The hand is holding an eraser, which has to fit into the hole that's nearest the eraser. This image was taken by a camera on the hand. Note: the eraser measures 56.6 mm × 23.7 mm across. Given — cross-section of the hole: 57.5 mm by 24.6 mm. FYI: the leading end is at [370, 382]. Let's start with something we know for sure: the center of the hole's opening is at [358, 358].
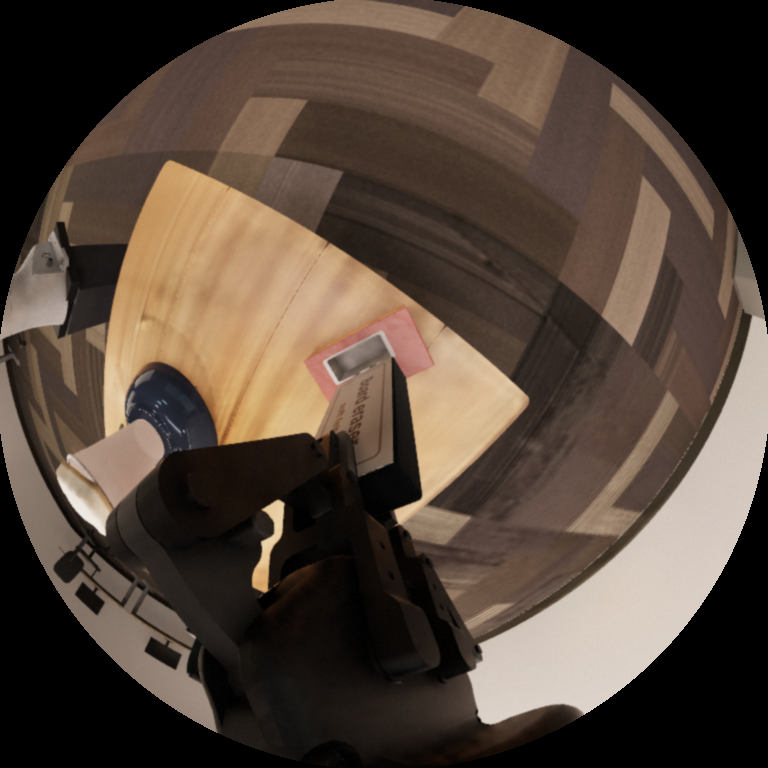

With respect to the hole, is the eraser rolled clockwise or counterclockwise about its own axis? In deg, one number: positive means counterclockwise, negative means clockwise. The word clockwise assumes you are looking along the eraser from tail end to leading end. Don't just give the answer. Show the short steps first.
Across its leading end, its midline runs from [343, 397] to [399, 366]
Matched to the hole, that would run from [342, 396] to [400, 368]
So it's rolled about 4° counterclockwise
=> 4
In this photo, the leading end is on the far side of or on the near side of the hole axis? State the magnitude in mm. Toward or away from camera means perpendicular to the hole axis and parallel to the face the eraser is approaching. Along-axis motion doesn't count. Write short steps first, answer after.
Leading end at [370, 382], hole at [358, 358]
Gap along the axis ≈ 30.6 mm
Pushed straight in, it lands at [372, 371]
Its miss has a component of 7.8 px to the far side
Scale that way ≈ 1.0 px/mm
Offset = 7.8 / 1.0 = 7.8 mm
=> 7.8 mm to the far side
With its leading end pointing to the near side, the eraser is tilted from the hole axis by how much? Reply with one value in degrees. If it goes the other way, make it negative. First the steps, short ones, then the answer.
Leading end at [370, 382]
50 mm back along its center line: [365, 410]
If it were straight, that would be at [365, 409]
The difference has a component of 1.4 px to the far side
At about 1.31 px/mm, that's 1.4 / 1.31 = 1.1 mm
Its tail end leans asin(1.1 / 50) = 1° that way, so its leading end points to the near side
=> 1
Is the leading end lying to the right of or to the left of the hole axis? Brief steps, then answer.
Leading end at [370, 382], hole at [358, 358]
Gap along the axis ≈ 30.6 mm
Pushed straight in, it lands at [372, 371]
Its miss has a component of 17.5 px right
Scale that way ≈ 1.05 px/mm
Offset = 17.5 / 1.05 = 16.7 mm
=> Right
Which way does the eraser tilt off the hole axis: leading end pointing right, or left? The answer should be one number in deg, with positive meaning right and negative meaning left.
-1
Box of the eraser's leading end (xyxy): [336, 354, 406, 407]
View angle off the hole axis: 17°
